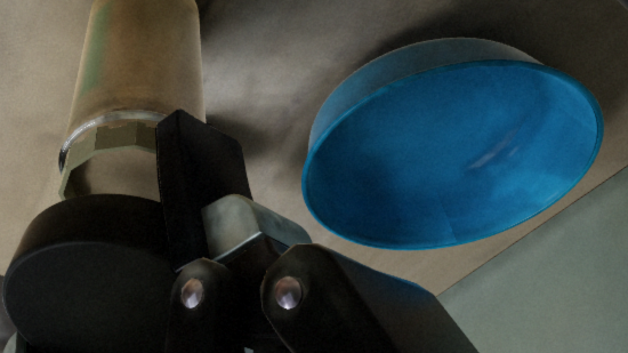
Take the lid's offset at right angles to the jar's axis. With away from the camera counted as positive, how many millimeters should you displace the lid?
18 mm
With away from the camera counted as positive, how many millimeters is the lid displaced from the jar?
-18 mm
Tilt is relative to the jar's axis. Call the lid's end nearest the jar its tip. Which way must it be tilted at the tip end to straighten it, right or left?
left
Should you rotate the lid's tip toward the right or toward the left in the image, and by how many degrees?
Toward the left, 8.3°
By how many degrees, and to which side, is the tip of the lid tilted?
8.3° to the right
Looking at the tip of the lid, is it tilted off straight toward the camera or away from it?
Away
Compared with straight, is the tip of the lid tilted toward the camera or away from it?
The tip is tilted 6.0° away from the camera.
